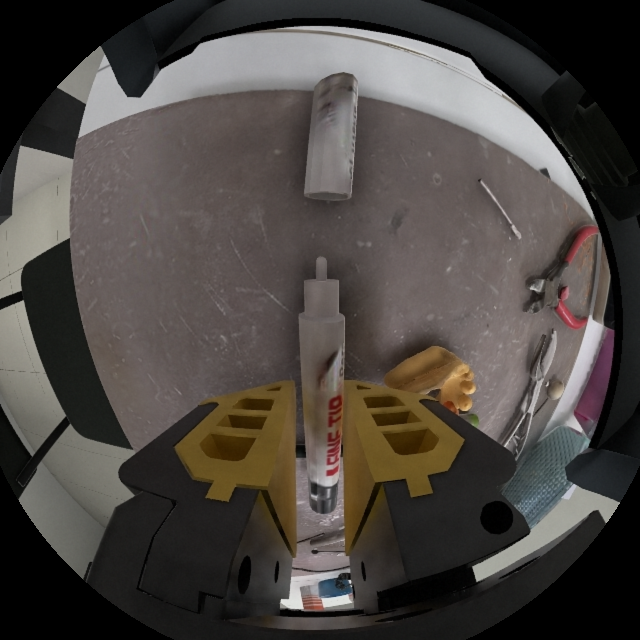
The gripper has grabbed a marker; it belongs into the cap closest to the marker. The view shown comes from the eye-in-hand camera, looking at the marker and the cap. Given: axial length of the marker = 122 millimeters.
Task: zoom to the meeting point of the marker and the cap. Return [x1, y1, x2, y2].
[170, 150, 420, 400]
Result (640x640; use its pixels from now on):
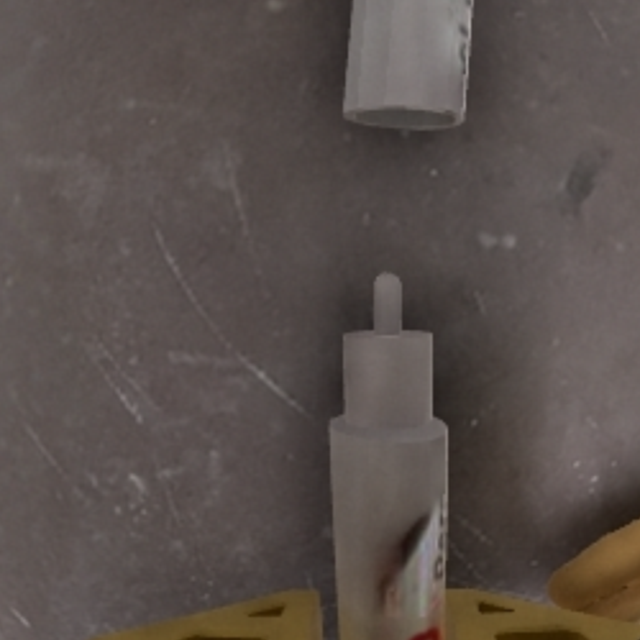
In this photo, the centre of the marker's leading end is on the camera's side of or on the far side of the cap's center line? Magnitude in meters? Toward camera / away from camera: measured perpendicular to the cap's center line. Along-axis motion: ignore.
Camera's side, 0.003 m
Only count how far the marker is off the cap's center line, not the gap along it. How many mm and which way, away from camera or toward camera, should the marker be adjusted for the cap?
3 mm away from the camera.
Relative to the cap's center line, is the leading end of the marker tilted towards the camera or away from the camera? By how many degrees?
Away, 4°
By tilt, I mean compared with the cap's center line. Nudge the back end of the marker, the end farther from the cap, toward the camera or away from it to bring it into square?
Away from it
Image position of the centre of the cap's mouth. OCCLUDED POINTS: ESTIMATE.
(403, 117)
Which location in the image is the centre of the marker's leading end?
(387, 272)
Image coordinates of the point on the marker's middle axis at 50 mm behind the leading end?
(390, 634)
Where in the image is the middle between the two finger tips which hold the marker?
(380, 612)
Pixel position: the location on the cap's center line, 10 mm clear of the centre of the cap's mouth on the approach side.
(396, 194)
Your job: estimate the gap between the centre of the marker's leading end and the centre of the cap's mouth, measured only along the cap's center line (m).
0.020 m
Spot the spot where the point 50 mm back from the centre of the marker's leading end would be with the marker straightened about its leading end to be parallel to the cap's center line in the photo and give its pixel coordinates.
(358, 620)
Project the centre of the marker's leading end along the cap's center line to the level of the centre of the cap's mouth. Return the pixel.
(400, 113)
